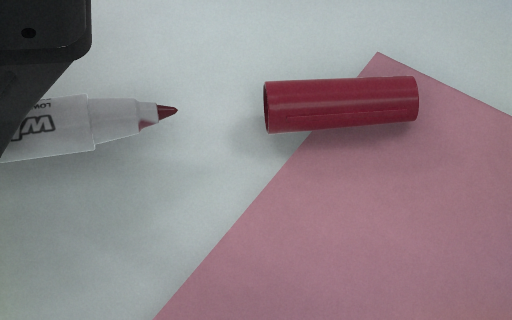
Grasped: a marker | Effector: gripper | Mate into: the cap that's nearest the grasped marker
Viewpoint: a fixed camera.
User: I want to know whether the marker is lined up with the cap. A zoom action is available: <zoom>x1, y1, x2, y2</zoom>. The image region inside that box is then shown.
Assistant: <zoom>70, 0, 300, 230</zoom>
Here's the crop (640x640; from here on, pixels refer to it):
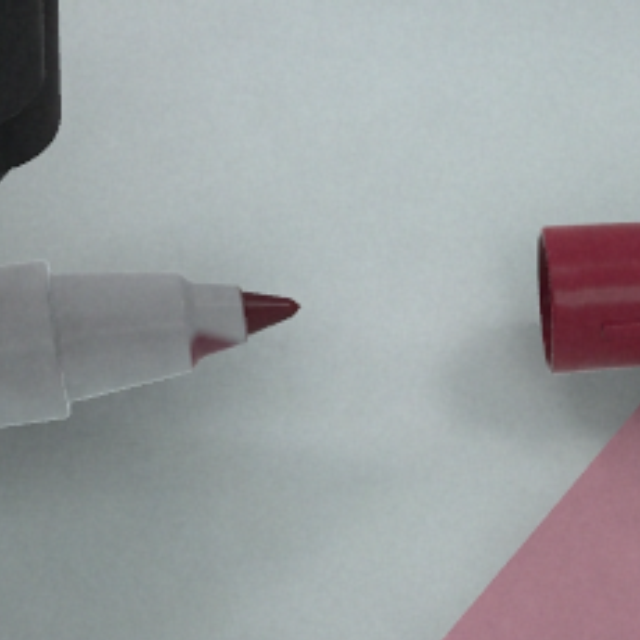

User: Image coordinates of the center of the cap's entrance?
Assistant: x=545, y=300

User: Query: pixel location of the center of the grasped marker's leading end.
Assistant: x=301, y=306

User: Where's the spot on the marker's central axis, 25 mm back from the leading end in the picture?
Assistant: x=59, y=337

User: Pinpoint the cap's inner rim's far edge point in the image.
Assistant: x=539, y=300

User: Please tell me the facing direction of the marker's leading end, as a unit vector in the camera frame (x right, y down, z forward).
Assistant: [0.98, -0.14, 0.14]

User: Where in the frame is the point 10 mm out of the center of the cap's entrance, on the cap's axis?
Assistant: x=450, y=306

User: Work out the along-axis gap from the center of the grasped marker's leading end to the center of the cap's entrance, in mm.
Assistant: 25.5 mm

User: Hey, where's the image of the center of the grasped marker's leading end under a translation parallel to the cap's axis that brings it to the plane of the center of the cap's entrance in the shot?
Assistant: x=545, y=290

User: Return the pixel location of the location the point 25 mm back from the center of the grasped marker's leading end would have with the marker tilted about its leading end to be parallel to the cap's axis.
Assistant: x=58, y=321

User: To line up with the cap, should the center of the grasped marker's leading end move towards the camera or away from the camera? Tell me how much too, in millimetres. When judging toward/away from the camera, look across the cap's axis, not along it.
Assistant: Hard to tell from this view: somewhere between 9.0 mm towards and 6.0 mm away. I'd look again from closer, or from another side.

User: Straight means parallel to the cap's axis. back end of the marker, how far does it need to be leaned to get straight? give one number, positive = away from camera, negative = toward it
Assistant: +4.5°

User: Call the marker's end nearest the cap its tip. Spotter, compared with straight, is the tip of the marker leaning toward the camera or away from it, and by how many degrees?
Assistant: Away from the camera, 4.5°

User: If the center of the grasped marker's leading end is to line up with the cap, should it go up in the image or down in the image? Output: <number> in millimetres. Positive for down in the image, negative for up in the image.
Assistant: 1.0

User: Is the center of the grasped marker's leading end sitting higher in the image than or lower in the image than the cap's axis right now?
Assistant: Higher

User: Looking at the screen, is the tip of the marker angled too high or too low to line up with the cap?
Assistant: Too high
